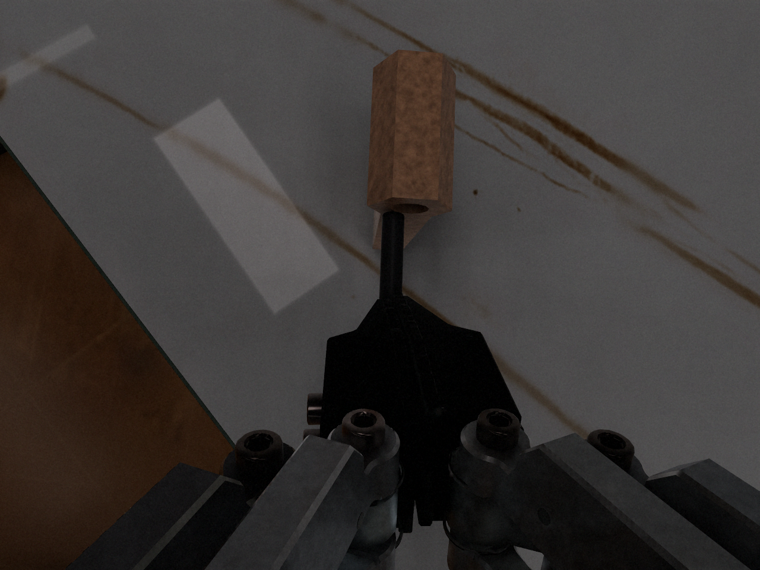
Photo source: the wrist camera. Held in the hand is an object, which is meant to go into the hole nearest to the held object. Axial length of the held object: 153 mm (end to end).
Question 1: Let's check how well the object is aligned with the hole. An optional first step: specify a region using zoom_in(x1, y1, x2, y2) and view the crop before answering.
zoom_in(330, 190, 450, 310)
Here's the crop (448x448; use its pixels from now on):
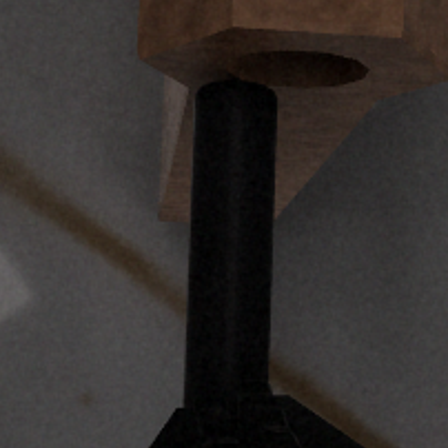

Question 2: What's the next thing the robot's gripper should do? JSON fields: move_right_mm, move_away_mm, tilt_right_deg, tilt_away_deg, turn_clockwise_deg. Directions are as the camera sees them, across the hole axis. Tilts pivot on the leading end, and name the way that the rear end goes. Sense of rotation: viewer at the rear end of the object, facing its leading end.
{"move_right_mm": 4.1, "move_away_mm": -3.0, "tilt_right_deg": 0, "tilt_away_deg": -1, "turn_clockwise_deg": 0}
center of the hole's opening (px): (297, 69)
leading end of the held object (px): (236, 87)
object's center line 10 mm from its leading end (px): (231, 231)
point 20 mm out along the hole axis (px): (285, 367)
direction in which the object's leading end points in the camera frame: [0.04, -0.99, 0.10]
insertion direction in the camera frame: [0.04, -0.99, 0.11]
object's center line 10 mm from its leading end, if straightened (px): (230, 231)
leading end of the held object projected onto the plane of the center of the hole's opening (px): (236, 79)
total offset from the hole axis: 5.0 mm
